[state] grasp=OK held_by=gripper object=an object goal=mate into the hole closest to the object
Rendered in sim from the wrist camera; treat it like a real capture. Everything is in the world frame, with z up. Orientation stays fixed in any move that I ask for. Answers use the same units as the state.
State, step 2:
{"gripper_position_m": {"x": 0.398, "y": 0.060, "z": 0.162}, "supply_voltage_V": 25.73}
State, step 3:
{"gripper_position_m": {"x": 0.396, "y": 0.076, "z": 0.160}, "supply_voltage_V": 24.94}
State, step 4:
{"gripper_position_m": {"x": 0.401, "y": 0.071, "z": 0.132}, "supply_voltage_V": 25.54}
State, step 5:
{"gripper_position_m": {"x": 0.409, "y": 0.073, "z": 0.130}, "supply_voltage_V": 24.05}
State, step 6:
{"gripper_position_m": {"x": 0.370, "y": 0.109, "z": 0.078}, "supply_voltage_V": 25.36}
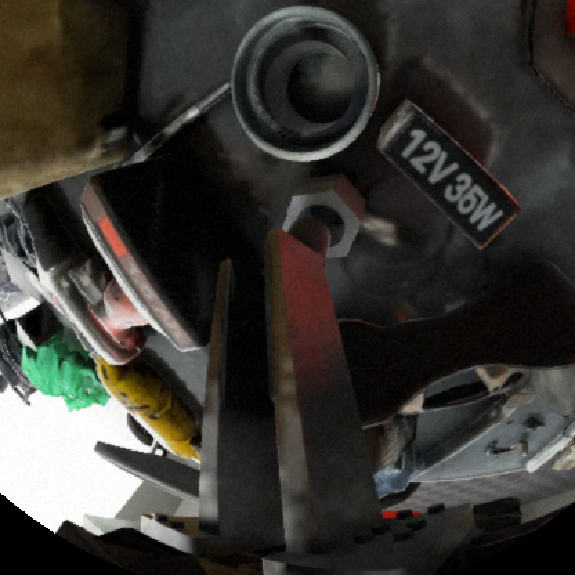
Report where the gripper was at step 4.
{"x": 0.401, "y": 0.071, "z": 0.132}
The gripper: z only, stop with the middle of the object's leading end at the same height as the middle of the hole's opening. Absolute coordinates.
{"x": 0.370, "y": 0.109, "z": 0.068}
